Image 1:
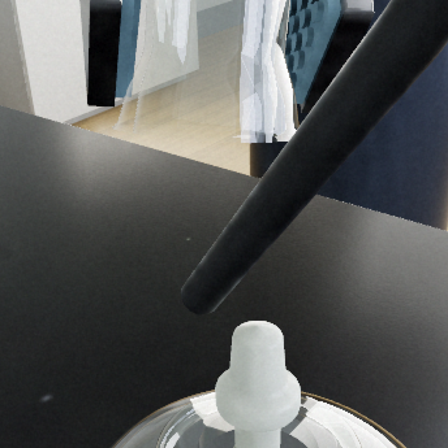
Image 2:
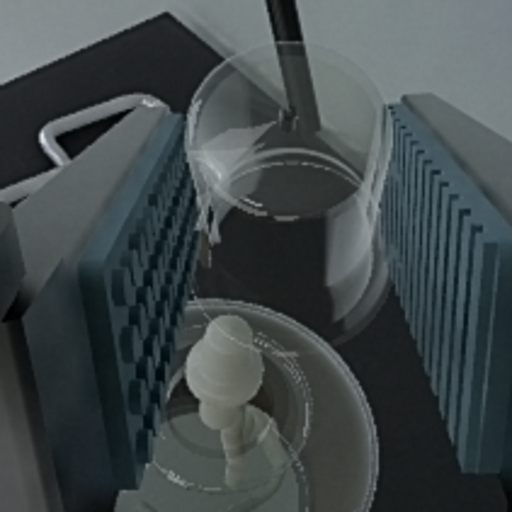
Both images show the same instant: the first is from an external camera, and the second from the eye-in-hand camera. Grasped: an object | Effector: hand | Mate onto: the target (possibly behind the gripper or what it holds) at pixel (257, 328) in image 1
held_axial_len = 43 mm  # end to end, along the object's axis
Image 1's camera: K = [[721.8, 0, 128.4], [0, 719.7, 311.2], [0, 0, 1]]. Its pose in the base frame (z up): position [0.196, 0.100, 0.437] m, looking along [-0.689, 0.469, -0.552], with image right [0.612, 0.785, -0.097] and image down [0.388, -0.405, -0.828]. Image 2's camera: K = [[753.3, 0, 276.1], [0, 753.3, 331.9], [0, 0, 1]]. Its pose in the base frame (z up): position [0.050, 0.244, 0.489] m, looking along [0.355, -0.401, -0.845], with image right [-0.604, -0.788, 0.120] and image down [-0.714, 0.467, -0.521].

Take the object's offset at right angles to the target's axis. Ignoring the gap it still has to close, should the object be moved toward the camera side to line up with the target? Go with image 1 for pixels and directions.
Yes

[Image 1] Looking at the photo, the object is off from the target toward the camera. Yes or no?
No

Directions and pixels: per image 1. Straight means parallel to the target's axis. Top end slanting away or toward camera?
away

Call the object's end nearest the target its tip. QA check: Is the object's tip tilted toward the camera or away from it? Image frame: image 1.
The tip is tilted 16° toward the camera.

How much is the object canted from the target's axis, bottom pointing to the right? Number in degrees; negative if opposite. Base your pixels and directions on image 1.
-6

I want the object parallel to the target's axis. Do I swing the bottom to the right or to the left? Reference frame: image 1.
right
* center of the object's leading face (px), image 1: [207, 135]
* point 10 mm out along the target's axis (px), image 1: [257, 286]
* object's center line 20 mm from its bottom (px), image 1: [216, 17]
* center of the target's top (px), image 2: [230, 330]
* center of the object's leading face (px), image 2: [290, 256]
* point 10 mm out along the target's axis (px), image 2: [233, 304]
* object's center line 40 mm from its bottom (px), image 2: [288, 125]
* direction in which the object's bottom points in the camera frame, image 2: [0.03, 0.28, 0.96]
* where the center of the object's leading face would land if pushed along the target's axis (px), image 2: [266, 366]
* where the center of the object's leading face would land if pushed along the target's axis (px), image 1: [213, 308]

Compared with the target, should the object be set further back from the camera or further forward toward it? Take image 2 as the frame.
Further back

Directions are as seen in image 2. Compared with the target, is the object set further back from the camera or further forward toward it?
Further forward
